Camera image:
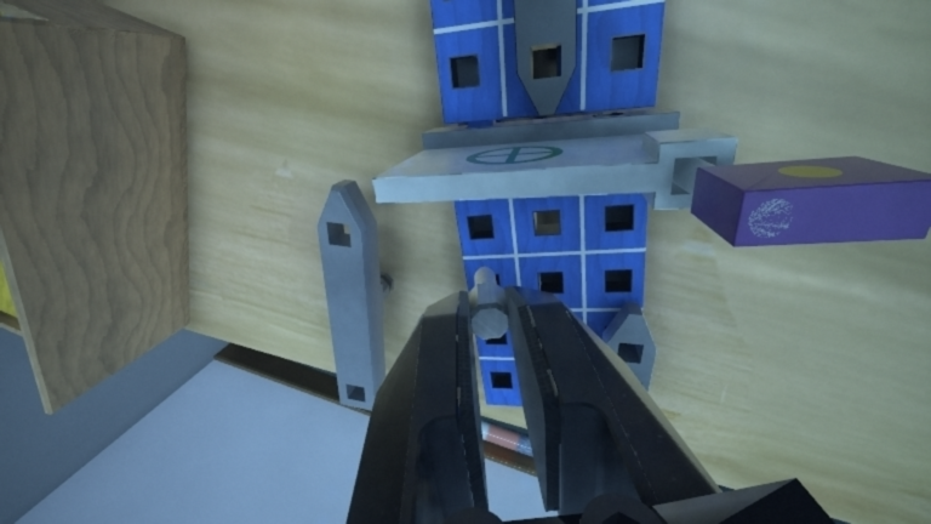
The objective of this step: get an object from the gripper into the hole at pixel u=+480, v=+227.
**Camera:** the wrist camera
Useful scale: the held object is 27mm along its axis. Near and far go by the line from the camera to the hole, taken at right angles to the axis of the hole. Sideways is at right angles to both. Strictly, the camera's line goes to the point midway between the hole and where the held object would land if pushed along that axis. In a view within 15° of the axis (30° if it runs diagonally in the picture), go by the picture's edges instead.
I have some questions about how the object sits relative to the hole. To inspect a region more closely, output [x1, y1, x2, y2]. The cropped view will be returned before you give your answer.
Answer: [410, 200, 560, 350]
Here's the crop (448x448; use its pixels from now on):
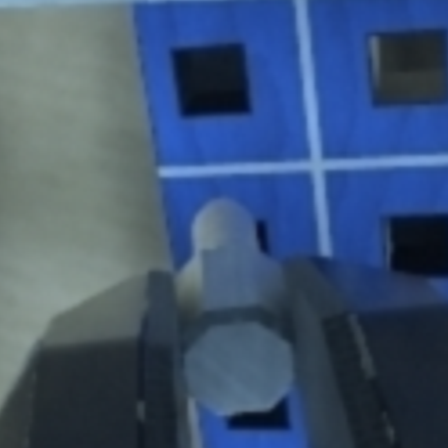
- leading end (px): [222, 214]
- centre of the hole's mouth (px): [211, 81]
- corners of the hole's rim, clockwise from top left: [173, 50], [241, 45], [249, 111], [182, 115]
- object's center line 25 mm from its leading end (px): [237, 354]
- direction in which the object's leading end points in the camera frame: [-0.01, -0.46, 0.89]
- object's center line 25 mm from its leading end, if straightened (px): [172, 342]
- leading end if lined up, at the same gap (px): [186, 129]
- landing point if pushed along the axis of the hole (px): [243, 158]
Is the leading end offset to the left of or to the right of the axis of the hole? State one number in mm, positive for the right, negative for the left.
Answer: +7.0
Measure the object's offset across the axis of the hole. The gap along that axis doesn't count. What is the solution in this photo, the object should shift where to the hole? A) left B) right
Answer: A
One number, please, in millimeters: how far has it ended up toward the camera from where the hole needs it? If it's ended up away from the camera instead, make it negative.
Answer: -7.2 mm
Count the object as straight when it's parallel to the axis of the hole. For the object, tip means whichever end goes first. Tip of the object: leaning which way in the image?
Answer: Left
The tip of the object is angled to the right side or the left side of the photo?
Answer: It is angled to the left side.
